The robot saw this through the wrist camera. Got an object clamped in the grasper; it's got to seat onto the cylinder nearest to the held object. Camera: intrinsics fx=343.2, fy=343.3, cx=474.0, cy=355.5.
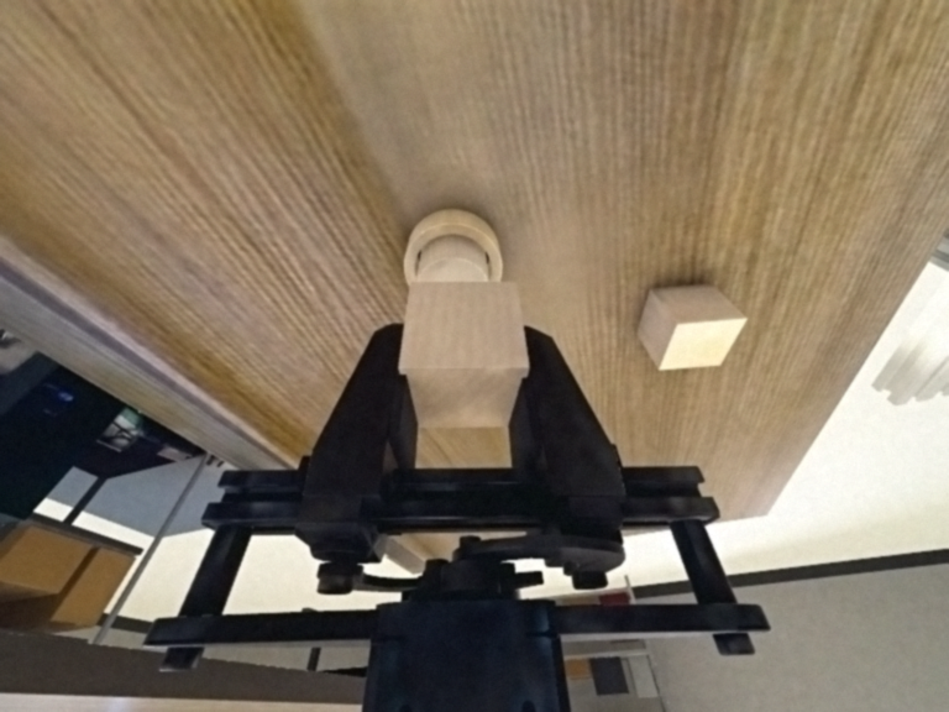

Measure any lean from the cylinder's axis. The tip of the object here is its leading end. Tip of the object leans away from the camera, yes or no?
No

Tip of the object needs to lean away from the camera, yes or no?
Yes

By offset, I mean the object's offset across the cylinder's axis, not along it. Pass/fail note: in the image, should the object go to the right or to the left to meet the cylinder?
To the left

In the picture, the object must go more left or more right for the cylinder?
More left

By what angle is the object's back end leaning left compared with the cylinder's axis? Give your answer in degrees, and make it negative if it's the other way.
0

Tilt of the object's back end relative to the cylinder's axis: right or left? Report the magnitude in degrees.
0°

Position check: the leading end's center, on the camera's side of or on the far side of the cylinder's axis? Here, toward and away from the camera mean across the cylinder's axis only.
Camera's side

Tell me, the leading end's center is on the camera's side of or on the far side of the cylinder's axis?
Camera's side

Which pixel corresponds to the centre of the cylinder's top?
(453, 292)

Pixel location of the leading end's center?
(463, 318)

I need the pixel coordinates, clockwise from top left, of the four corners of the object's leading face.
(410, 280), (517, 281), (506, 348), (420, 349)

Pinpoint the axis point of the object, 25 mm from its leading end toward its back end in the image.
(464, 387)

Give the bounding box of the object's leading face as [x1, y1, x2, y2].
[410, 280, 517, 349]

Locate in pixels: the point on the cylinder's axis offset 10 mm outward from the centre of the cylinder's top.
(452, 307)

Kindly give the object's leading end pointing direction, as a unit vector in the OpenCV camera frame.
[-0.02, -0.79, 0.61]

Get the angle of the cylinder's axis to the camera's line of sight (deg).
33°

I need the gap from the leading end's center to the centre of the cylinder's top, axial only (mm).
30.3 mm

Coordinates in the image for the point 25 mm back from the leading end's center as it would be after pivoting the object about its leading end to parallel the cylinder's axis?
(465, 377)

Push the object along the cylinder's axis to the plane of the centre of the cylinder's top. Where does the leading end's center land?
(462, 269)

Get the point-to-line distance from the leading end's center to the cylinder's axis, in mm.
10.6 mm
